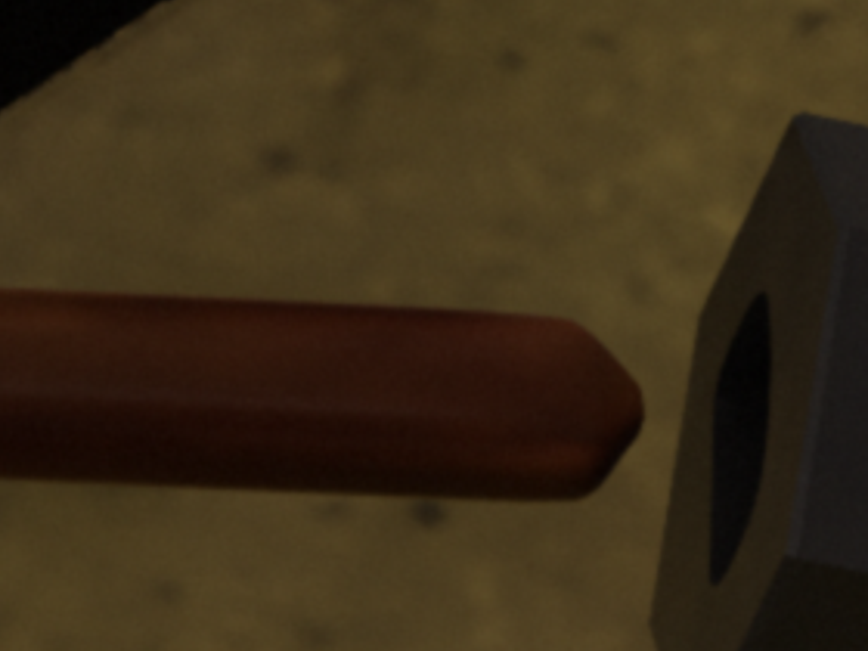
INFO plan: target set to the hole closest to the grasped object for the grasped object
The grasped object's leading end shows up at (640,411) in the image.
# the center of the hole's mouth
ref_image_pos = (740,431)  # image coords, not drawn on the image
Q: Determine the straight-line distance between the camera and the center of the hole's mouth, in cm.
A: 58.9 cm
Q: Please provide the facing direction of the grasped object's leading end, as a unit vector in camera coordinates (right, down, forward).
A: [0.96, 0.05, 0.26]
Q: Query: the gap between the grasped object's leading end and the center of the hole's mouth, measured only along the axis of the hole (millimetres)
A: 5.9 mm
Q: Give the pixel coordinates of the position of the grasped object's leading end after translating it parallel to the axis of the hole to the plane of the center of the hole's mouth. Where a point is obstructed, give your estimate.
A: (740,431)
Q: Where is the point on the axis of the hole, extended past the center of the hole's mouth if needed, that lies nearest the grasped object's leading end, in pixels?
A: (640,410)
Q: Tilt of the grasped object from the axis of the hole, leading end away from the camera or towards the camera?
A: Away
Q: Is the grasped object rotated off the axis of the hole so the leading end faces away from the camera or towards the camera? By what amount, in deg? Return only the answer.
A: Away, 2.9 deg
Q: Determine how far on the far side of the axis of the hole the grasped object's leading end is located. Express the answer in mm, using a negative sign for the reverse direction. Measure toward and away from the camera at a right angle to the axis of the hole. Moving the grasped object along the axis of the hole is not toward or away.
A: 0.1
